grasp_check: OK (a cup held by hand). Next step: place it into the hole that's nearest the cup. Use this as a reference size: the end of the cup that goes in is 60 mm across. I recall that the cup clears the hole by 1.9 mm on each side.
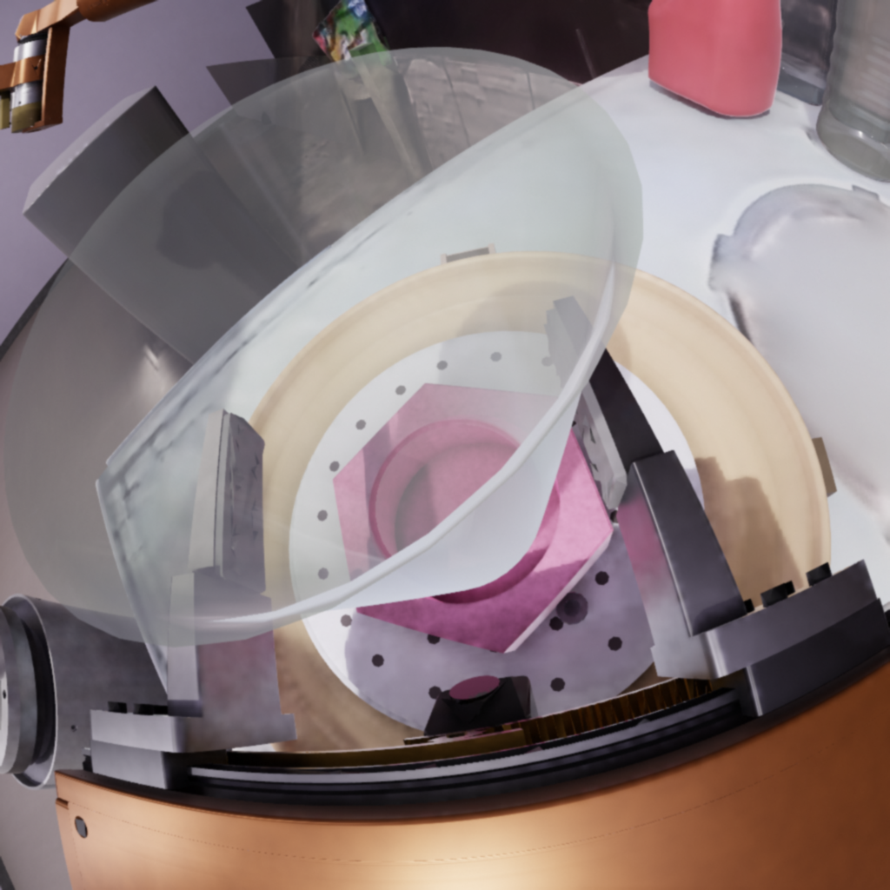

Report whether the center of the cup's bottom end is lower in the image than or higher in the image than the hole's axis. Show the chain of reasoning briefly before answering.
Lower end at (454, 501), hole at (459, 503)
Gap along the axis ≈ 4.9 mm
Pushed straight in, it lands at (458, 505)
Its miss has a component of 2.2 px toward the bottom of the picture
Scale that way ≈ 2.98 px/mm
Offset = 2.2 / 2.98 = 0.7 mm
Answer: Lower
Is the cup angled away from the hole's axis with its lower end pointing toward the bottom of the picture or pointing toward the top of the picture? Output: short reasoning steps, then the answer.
Lower end at (454, 501)
50 mm back along its center line: (403, 442)
If it were straight, that would be at (395, 435)
The difference has a component of 8.4 px toward the bottom of the picture
At about 4.26 px/mm, that's 8.4 / 4.26 = 2.0 mm
Its tail end leans asin(2.0 / 50) = 2° that way, so its lower end points toward the top of the picture
Answer: Up
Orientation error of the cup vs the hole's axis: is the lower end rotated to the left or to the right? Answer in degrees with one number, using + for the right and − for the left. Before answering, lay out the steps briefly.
Lower end at (454, 501)
50 mm back along its center line: (403, 442)
If it were straight, that would be at (395, 435)
The difference has a component of 8.1 px to the right
At about 4.41 px/mm, that's 8.1 / 4.41 = 1.8 mm
Its tail end leans asin(1.8 / 50) = 2° that way, so its lower end points to the left
Answer: -2
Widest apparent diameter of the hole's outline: 197 px
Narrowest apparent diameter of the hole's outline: 183 px
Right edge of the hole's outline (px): (559, 494)
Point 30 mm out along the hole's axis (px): (431, 471)
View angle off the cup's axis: 19°
